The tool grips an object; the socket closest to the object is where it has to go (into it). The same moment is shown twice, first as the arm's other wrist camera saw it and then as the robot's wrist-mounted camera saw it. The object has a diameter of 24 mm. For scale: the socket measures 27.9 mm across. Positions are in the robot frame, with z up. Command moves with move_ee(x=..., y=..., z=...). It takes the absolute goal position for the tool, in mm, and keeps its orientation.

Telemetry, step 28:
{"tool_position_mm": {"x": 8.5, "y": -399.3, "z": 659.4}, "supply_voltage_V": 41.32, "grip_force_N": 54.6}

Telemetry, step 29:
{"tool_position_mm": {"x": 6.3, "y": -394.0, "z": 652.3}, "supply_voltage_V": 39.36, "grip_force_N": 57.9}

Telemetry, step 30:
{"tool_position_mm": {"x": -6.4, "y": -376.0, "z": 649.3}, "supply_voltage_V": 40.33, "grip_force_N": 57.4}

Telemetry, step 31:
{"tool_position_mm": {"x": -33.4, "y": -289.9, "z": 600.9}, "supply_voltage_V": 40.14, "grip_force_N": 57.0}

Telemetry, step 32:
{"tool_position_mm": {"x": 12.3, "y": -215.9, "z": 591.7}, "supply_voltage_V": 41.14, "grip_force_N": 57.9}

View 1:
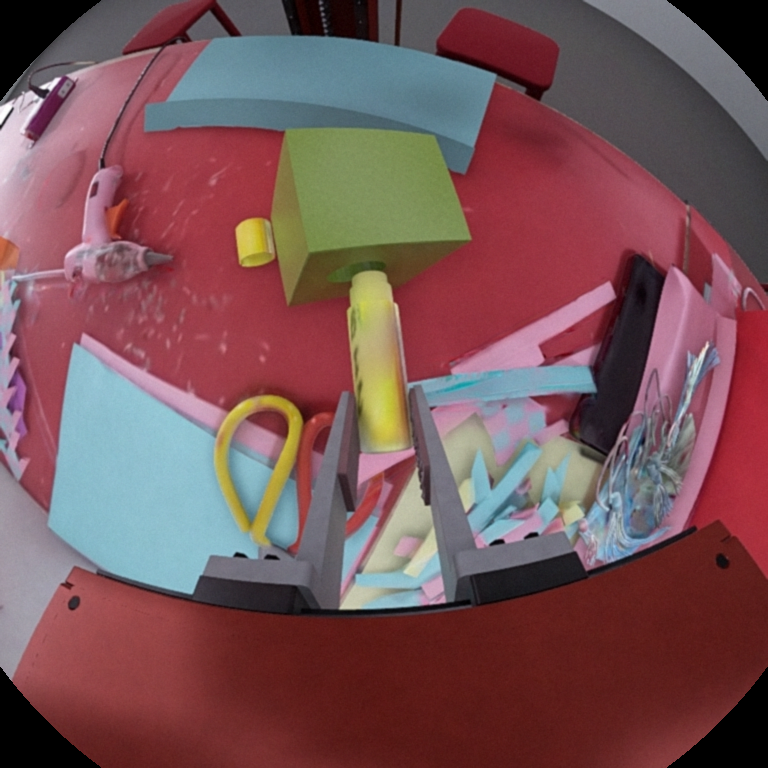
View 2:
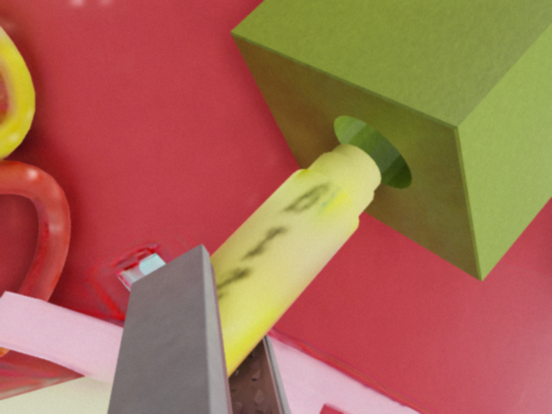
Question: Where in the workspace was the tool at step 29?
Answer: {"x": 6.3, "y": -394.0, "z": 652.3}
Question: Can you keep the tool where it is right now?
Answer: move_ee(x=12.3, y=-215.9, z=591.7)
